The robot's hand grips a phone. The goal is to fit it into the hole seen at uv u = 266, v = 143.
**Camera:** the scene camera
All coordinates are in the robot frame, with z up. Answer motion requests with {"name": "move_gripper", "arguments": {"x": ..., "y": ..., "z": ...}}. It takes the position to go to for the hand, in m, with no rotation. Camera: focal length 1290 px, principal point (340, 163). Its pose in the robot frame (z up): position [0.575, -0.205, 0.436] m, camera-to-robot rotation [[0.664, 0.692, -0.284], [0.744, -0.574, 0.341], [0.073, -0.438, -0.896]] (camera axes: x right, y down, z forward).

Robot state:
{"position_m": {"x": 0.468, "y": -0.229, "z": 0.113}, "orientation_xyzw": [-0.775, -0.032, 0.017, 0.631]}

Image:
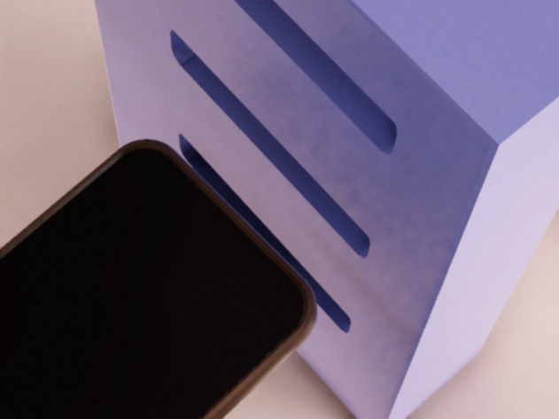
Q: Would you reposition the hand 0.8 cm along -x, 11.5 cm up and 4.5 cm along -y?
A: {"name": "move_gripper", "arguments": {"x": 0.460, "y": -0.274, "z": 0.228}}
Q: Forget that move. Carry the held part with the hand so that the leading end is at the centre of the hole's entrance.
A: {"name": "move_gripper", "arguments": {"x": 0.463, "y": -0.216, "z": 0.134}}
